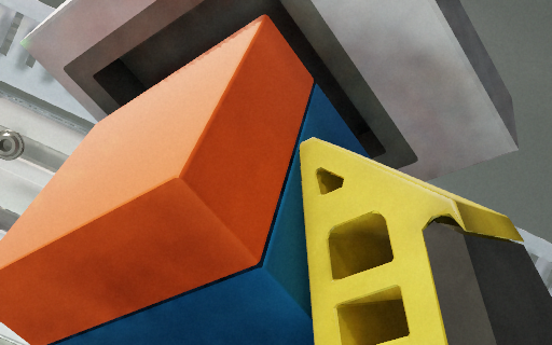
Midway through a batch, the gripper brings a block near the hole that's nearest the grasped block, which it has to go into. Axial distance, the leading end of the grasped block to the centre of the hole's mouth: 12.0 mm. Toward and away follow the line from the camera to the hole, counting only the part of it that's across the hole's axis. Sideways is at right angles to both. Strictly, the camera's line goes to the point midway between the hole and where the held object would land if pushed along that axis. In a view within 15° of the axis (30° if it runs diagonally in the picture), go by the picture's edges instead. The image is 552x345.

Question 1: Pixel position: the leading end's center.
[245, 159]
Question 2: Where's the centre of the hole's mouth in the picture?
[237, 113]
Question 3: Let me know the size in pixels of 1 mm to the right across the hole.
3.9
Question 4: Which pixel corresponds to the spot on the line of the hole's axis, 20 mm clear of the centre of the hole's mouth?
[214, 163]
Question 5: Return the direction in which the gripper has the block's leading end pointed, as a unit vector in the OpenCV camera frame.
[0.19, -0.60, 0.77]
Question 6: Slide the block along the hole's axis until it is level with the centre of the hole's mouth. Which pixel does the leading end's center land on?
[256, 130]
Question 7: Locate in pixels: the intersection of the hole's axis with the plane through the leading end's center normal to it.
[223, 142]
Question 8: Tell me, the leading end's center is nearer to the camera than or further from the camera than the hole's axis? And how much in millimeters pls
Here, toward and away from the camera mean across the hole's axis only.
further, 2.5 mm
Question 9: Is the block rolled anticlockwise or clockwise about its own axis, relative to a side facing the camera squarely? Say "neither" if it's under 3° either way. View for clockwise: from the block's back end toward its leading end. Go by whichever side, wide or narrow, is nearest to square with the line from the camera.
clockwise
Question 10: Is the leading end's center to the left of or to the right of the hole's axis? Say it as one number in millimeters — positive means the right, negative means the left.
+6.5
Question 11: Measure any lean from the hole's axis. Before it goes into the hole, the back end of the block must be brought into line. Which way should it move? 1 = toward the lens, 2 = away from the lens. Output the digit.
2
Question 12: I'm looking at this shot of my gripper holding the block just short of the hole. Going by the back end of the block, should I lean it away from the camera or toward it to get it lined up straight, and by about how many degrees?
Away from the camera, 5°
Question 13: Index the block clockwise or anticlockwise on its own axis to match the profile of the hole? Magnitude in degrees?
clockwise, 1°
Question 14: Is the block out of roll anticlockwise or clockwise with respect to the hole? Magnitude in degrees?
anticlockwise, 1°
